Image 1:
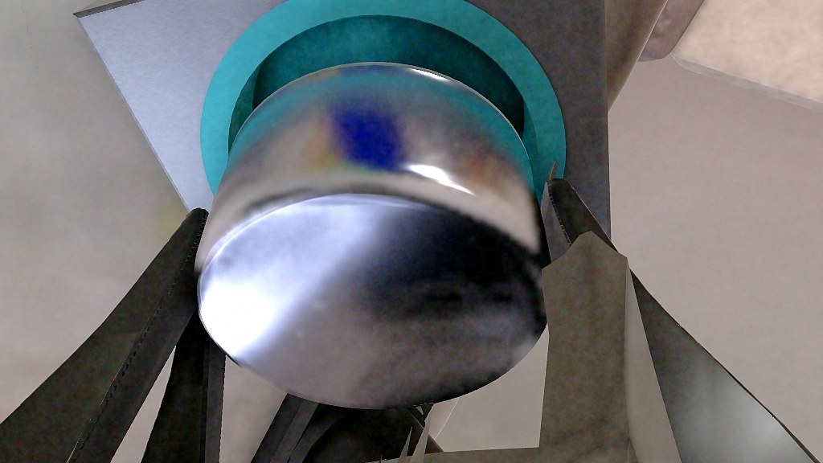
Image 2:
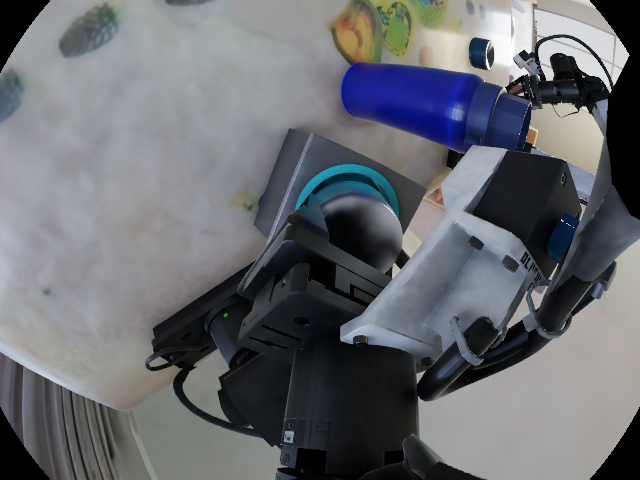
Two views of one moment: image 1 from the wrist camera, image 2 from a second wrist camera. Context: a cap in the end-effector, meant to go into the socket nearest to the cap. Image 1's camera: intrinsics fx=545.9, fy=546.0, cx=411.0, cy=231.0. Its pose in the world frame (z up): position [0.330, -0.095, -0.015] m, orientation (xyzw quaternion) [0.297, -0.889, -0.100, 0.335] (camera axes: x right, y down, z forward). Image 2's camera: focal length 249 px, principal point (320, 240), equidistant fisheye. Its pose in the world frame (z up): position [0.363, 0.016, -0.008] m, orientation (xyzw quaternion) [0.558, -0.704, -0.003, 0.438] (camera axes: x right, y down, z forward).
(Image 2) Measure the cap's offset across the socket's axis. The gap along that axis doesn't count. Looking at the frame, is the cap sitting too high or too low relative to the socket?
Too low

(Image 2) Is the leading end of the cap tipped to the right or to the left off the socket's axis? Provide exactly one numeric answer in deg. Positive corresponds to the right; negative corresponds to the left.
2.0

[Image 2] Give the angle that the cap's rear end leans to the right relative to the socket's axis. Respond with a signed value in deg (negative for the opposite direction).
-2.0

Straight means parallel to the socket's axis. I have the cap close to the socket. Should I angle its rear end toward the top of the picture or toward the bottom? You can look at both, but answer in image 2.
Top
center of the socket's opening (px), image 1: (383, 173)
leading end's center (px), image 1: (381, 199)
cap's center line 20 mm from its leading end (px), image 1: (378, 259)
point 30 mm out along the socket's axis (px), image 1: (373, 252)
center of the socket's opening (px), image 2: (348, 218)
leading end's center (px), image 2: (346, 224)
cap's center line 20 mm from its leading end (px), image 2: (351, 236)
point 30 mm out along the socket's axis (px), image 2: (357, 231)
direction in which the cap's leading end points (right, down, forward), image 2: [-0.07, -0.48, 0.87]
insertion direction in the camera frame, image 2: [-0.10, -0.39, 0.92]
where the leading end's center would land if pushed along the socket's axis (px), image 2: (345, 222)
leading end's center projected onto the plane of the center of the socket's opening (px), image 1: (382, 187)
